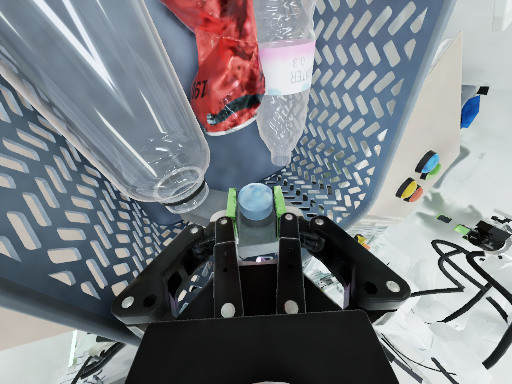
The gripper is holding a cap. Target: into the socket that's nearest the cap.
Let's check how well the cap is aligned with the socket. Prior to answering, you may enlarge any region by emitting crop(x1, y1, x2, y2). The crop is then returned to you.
crop(220, 170, 320, 270)
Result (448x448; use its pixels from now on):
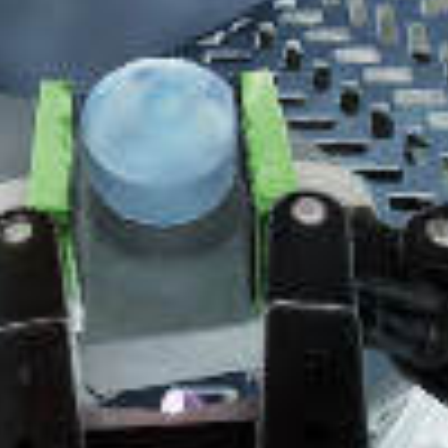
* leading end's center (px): (163,165)
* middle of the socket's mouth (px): (167,196)
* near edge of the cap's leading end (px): (171,228)
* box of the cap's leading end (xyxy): [91, 108, 234, 228]
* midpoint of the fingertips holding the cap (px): (160,119)
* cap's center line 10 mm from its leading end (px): (162,137)
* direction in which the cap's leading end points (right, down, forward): [0.02, 0.62, 0.79]
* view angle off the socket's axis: 43°
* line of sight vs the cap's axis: 33°
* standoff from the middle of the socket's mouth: 9.7 mm
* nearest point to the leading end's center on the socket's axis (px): (163,164)
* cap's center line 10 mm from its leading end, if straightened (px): (158,129)
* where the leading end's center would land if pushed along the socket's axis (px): (167,197)
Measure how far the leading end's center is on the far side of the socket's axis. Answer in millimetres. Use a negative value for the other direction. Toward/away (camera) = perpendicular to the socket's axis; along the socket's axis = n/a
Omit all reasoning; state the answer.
-0.2
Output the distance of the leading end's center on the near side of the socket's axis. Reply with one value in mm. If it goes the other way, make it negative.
0.2
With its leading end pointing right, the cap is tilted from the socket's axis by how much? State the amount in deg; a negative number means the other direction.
-3
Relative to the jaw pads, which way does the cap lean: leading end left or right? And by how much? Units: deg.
left, 1°
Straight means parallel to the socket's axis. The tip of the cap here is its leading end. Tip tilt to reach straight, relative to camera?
12° toward the camera.
